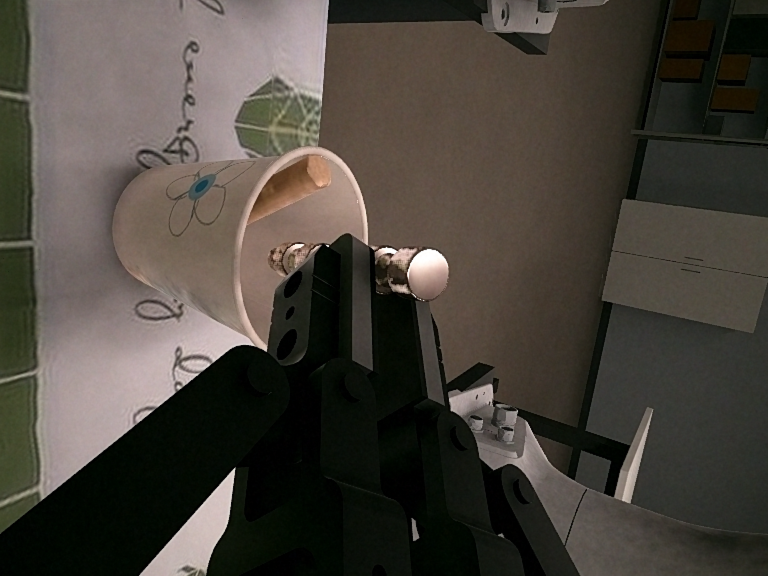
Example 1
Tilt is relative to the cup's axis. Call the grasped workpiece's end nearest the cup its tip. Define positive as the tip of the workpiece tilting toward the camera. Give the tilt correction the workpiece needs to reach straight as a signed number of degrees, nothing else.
26.7
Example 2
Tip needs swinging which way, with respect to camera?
Toward the camera.
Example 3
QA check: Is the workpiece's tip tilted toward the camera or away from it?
The tip is tilted 26.7° away from the camera.
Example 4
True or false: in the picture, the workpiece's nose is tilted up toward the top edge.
False
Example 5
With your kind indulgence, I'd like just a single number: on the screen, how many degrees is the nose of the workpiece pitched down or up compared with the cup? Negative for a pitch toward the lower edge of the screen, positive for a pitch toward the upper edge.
-3.5°
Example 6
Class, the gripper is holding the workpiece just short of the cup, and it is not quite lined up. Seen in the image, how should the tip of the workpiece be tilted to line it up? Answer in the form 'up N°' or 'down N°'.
up 3.5°
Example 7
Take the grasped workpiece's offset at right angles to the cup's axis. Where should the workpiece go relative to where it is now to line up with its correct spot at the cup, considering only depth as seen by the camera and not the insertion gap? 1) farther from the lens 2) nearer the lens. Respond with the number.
1
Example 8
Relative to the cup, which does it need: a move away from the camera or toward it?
away
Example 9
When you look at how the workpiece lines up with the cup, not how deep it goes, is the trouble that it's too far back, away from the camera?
No
